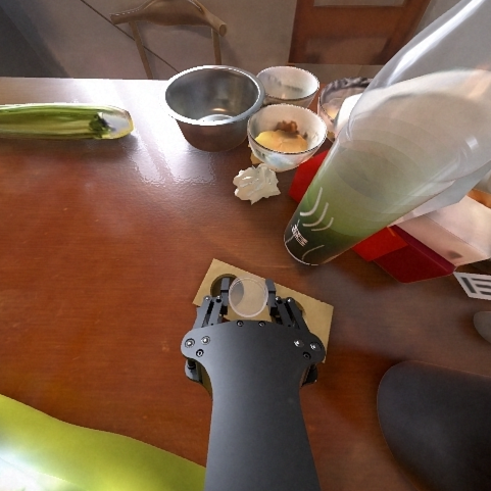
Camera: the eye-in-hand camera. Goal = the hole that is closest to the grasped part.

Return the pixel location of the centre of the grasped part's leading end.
(247, 297)
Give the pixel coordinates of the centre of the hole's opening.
(227, 290)
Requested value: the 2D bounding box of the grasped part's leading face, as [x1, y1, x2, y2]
[229, 280, 264, 316]
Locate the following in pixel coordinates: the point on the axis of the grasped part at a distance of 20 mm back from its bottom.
(248, 293)
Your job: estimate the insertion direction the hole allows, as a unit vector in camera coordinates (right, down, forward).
[0.00, 0.43, 0.90]
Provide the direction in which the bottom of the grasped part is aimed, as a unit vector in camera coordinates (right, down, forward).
[-0.01, 0.51, 0.86]
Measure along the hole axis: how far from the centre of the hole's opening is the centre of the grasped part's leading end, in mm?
Hard to tell when looking along the axis: roughly 14 to 35 mm. A side view would settle it.
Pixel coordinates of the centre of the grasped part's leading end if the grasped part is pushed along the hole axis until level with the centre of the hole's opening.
(246, 299)
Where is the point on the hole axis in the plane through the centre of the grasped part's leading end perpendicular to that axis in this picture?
(226, 287)
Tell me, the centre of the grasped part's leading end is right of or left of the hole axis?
Right
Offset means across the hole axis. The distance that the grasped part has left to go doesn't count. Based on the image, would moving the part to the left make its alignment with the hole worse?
No
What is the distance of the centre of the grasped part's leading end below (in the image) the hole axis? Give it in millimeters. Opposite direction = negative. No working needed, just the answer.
+9.7
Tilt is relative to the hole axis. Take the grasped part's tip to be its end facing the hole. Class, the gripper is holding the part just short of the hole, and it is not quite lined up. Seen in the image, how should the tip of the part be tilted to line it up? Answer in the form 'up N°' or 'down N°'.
up 5°
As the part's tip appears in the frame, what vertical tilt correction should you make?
Tip tilted up
